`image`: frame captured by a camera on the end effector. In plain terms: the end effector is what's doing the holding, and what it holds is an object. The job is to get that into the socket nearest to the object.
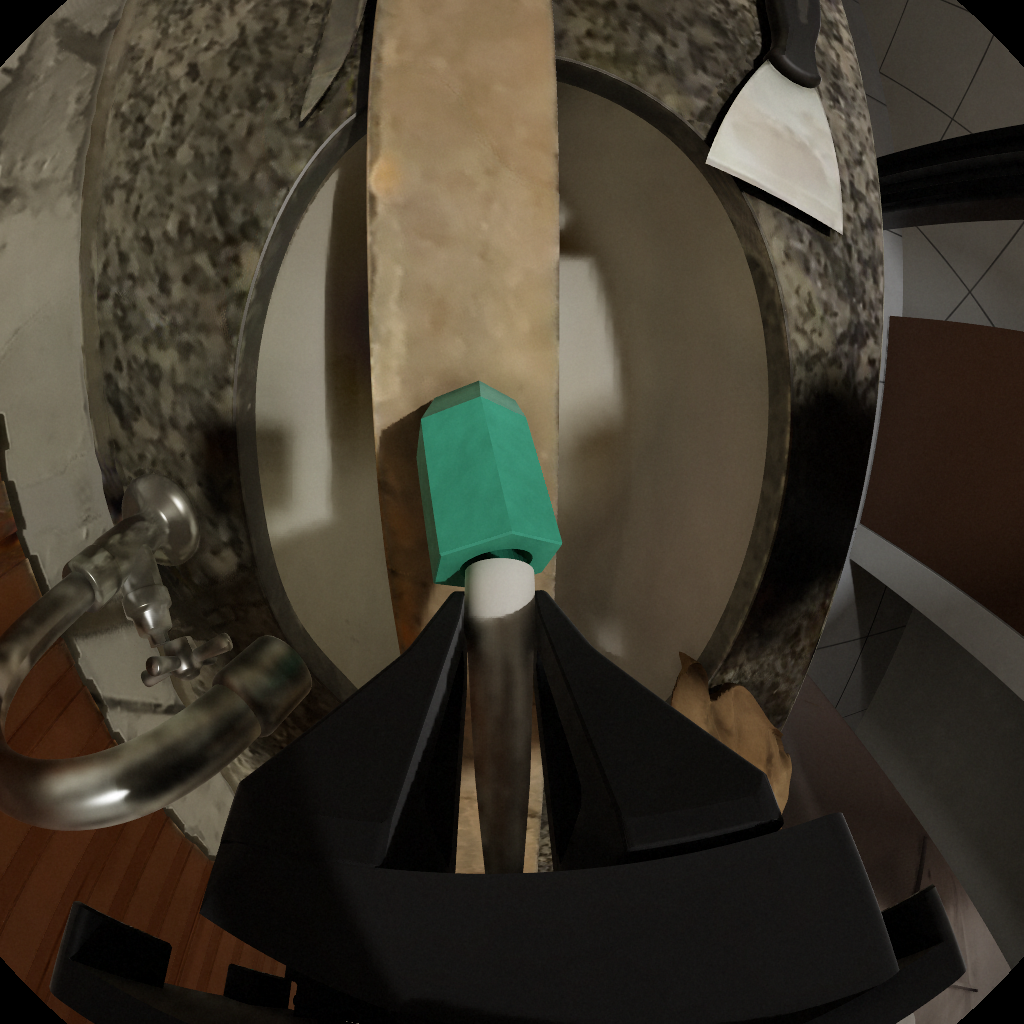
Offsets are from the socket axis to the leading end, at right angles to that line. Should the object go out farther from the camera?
Yes
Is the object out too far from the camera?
No
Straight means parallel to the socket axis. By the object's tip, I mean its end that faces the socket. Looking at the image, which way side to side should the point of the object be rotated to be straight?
Left
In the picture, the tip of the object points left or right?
right
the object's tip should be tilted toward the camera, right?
yes
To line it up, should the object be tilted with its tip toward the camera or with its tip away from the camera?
Tilt it 4° with its tip toward the camera.
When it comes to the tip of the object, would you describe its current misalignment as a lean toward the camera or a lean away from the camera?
Away
